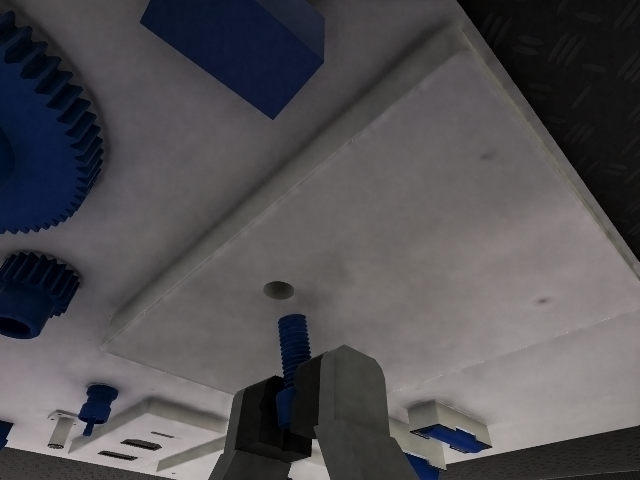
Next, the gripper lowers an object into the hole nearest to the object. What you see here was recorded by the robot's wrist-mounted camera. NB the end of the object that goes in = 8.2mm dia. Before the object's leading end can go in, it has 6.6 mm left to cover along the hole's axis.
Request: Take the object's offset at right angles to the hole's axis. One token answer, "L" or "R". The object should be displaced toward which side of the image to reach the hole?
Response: L
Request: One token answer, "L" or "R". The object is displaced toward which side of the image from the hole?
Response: R
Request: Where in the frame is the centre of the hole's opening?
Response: (278, 291)
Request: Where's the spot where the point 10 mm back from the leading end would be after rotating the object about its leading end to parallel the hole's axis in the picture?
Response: (289, 351)
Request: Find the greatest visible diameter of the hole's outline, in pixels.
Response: 31
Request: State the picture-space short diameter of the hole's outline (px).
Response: 18
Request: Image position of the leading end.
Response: (291, 318)
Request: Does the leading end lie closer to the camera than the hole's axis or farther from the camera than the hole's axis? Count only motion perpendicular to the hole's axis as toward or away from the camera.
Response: Farther
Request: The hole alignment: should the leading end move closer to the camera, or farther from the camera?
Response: Closer
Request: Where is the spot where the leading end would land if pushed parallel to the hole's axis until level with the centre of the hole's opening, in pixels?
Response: (293, 299)
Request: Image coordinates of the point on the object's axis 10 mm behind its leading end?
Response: (295, 353)
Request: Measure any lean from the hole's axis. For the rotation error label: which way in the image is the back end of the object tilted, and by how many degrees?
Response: Right, 10°
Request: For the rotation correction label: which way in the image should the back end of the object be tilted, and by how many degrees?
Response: Left, 10°
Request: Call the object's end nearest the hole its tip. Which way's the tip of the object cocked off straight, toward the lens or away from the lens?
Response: Toward
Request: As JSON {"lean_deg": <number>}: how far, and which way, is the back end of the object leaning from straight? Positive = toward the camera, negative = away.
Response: {"lean_deg": -10}
